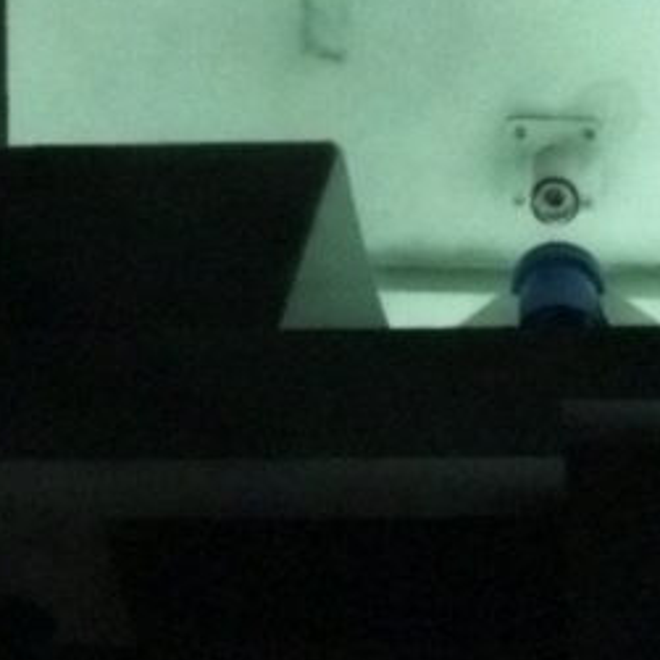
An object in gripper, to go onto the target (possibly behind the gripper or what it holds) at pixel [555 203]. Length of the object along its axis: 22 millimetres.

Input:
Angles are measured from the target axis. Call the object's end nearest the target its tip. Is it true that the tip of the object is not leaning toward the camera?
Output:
No
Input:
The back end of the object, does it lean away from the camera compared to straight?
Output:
Yes
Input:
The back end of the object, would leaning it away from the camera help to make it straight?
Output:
No
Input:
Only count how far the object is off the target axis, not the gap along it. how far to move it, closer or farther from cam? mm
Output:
closer, 4.0 mm
